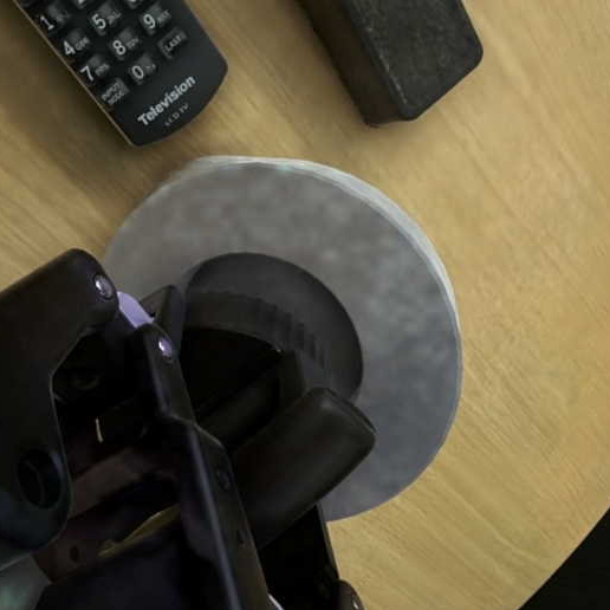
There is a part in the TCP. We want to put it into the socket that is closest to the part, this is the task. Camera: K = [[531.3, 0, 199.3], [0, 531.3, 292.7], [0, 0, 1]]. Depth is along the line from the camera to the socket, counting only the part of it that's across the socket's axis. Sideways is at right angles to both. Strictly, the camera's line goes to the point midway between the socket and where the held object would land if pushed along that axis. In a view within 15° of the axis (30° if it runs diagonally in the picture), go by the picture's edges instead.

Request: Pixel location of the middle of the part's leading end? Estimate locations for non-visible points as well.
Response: [222, 388]
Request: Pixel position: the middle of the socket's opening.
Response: [250, 358]
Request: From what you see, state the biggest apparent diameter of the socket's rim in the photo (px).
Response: 219 px
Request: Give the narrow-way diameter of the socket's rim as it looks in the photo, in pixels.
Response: 190 px
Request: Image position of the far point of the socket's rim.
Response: [195, 424]
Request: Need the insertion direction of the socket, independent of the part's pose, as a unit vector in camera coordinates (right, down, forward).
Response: [0.39, -0.27, 0.88]
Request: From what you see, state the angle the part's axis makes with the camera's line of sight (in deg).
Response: 36 deg
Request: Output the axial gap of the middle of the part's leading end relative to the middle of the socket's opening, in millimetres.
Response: 9.7 mm
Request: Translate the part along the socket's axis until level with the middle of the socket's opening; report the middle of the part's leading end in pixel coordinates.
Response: [232, 376]
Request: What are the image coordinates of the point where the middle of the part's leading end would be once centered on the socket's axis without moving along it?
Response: [240, 370]
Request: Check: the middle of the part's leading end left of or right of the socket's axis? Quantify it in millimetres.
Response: Left, 0.7 mm
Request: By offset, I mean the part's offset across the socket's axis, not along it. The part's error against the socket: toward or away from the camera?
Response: Away
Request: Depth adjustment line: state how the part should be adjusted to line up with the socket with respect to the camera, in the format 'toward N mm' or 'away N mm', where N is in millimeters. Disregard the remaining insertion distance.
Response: toward 9.5 mm
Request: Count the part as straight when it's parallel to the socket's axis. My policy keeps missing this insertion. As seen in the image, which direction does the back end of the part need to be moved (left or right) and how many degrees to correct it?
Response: Left, 16 degrees
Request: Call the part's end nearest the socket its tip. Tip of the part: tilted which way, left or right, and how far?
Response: 16° to the left
